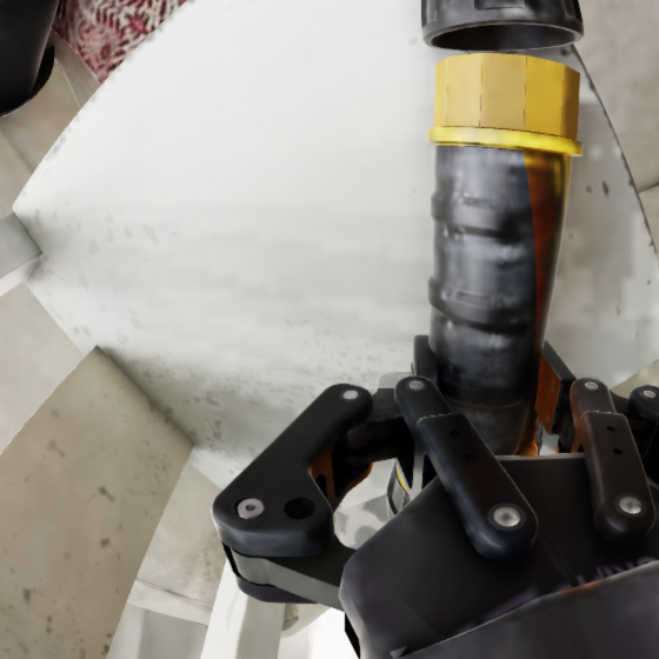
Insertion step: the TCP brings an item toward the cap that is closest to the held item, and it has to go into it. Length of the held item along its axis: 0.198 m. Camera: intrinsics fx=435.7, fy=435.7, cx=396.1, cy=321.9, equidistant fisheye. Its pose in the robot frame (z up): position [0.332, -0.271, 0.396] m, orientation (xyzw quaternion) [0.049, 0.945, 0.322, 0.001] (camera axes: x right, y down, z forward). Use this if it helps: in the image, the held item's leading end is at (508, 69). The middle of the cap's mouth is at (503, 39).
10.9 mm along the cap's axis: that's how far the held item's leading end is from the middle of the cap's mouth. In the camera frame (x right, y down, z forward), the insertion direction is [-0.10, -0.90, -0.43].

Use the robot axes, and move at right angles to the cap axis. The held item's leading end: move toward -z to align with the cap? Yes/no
yes

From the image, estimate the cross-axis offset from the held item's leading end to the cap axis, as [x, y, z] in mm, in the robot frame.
[0.1, 0.4, -2.1]

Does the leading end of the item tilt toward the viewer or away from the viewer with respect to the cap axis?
away

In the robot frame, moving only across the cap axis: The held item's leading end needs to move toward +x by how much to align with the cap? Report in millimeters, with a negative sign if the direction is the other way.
0.1

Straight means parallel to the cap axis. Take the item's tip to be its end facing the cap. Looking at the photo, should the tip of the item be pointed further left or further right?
It should be pointed further left.

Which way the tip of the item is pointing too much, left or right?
It points too much to the right.

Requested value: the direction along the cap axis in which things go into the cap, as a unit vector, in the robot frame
[0.00, -0.98, -0.21]

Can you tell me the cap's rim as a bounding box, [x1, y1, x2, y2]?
[430, 24, 576, 50]

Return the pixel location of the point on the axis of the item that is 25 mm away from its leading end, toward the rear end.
(504, 144)

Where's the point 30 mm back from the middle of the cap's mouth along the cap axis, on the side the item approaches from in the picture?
(510, 126)

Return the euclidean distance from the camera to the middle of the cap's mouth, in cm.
15.1 cm

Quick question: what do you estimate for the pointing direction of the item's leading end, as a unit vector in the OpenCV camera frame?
[0.03, -0.92, -0.38]

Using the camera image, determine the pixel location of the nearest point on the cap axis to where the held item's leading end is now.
(506, 70)

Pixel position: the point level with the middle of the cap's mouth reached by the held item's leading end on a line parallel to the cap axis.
(505, 37)
